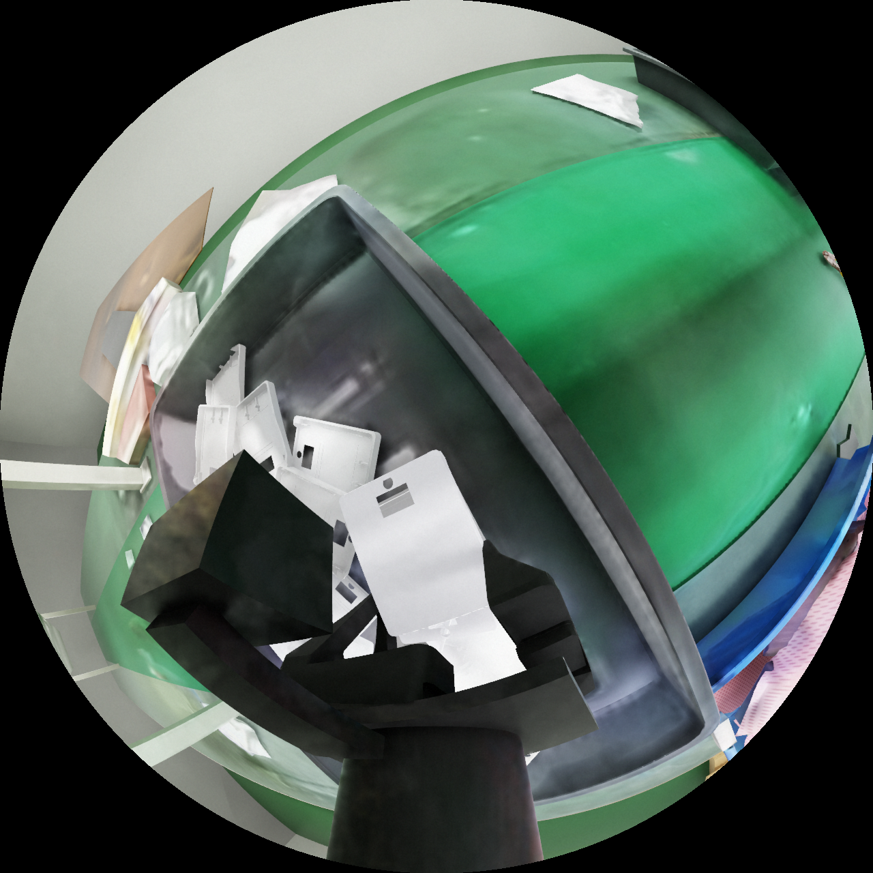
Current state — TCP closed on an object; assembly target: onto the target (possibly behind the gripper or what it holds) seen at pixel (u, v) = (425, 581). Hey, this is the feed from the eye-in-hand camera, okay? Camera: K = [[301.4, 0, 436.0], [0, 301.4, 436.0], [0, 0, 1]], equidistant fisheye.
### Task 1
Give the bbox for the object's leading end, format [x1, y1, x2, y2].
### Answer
[345, 451, 507, 633]
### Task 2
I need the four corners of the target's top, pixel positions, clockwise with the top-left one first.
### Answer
(356, 529), (453, 499), (499, 630), (402, 645)
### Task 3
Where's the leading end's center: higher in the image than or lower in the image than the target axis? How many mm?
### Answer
27.4 mm higher
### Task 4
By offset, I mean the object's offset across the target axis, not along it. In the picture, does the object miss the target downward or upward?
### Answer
It misses upward in the picture.
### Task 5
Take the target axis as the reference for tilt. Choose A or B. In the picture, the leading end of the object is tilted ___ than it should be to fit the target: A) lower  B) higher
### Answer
A
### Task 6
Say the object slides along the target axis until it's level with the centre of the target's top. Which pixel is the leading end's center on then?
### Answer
(426, 540)
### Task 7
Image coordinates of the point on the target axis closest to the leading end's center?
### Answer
(417, 590)
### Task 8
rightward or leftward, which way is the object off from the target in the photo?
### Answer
rightward
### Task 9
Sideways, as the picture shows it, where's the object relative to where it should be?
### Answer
Too far right
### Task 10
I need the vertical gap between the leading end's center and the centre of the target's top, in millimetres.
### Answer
13.4
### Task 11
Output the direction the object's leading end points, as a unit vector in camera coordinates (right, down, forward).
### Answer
[0.26, 0.28, 0.92]
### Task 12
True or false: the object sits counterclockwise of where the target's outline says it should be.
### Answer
True.
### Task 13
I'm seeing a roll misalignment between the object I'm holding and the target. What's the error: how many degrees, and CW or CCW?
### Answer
7° CCW
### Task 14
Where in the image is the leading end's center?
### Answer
(419, 546)
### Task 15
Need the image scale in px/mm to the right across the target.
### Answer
1.6
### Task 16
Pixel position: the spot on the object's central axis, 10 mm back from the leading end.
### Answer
(412, 547)
